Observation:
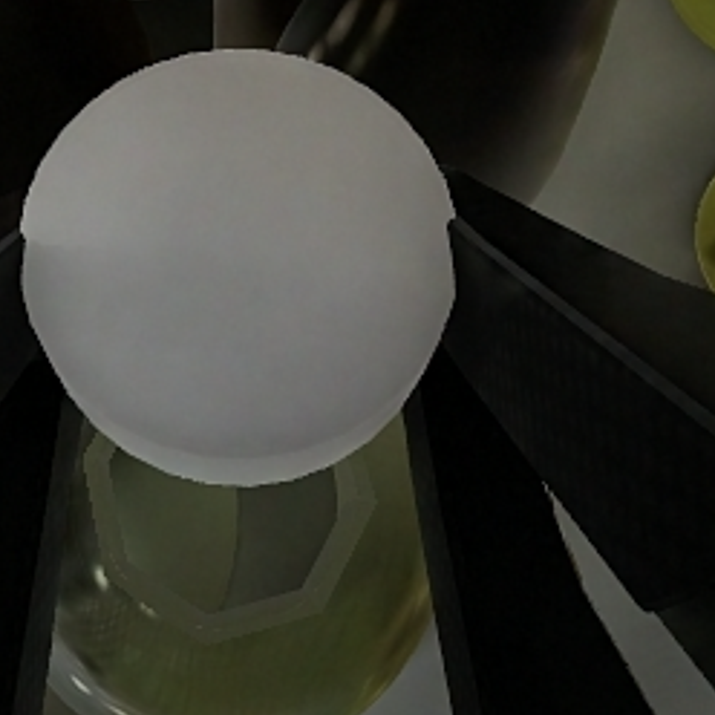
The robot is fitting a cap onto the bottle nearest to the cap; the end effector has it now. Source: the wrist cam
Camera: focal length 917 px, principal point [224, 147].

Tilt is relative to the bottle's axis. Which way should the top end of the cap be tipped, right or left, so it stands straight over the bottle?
It should be tipped right.
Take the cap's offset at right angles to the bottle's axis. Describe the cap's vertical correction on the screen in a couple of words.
Move it down
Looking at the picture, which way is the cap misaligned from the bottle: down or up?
Up
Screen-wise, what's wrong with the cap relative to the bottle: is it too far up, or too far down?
It's too far up on the screen.
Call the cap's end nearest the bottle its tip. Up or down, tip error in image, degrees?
Down 10°
